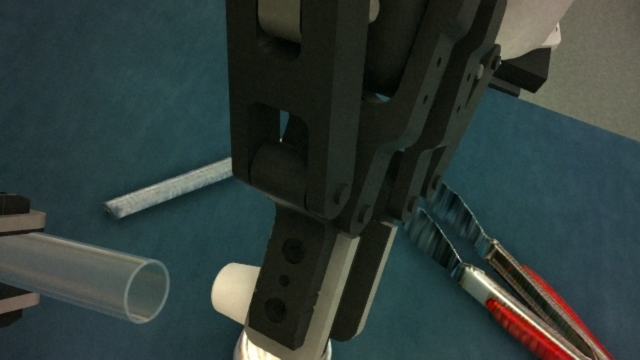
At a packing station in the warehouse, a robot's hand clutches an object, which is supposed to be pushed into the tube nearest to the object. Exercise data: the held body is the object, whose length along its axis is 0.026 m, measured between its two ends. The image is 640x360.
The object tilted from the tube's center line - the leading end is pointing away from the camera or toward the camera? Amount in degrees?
toward, 1.6°

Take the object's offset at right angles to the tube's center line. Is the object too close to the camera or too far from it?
Too close

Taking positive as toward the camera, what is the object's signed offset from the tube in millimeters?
+3 mm

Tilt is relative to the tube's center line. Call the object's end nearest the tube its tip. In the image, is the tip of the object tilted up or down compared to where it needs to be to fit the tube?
up

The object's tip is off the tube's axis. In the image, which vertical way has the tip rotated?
Up

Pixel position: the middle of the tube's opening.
[149, 292]

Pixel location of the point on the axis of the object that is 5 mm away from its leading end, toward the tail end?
[239, 291]

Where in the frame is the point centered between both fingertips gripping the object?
[310, 315]

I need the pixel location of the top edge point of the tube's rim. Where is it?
[157, 263]

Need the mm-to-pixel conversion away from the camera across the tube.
2.0

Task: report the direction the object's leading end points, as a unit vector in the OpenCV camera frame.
[-0.88, -0.20, 0.43]

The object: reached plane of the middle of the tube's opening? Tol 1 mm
no

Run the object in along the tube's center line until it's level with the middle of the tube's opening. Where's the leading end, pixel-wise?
[149, 267]

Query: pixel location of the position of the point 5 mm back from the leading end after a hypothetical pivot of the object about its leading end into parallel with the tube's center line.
[239, 289]

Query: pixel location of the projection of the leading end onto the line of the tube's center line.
[224, 312]
